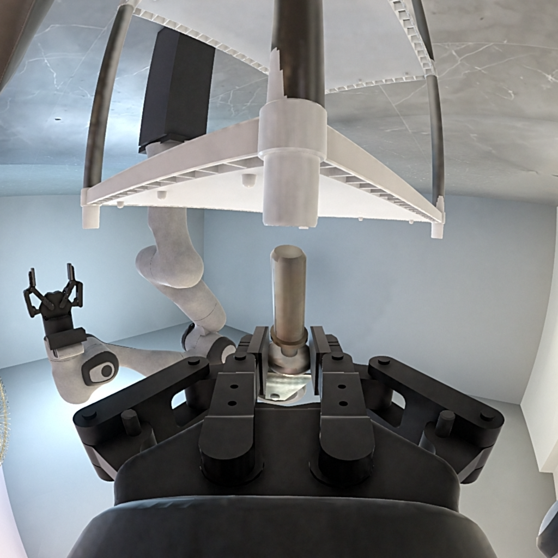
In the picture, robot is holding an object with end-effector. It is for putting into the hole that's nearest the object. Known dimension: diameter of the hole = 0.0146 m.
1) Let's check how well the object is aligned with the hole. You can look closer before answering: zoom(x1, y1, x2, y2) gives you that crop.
zoom(190, 170, 380, 360)
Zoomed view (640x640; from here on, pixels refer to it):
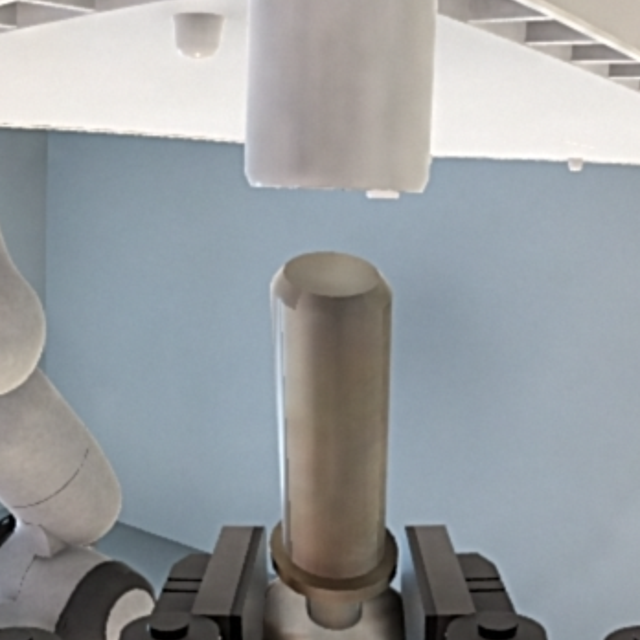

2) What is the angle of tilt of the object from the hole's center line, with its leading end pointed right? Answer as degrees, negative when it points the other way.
-0.5

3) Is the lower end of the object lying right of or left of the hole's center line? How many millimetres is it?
left, 0.2 mm

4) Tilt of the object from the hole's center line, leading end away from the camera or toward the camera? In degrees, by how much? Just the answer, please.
toward, 29.2°

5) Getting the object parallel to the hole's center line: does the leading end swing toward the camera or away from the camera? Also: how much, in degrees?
away, 29.2°
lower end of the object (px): (331, 271)
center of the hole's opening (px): (336, 188)
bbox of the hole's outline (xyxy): [267, 186, 404, 191]
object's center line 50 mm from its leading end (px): (322, 559)
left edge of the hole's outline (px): (266, 186)
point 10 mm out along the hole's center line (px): (332, 278)
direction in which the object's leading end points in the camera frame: [0.00, -0.77, -0.63]
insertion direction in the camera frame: [0.03, -0.98, -0.18]
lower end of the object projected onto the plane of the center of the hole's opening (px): (334, 188)
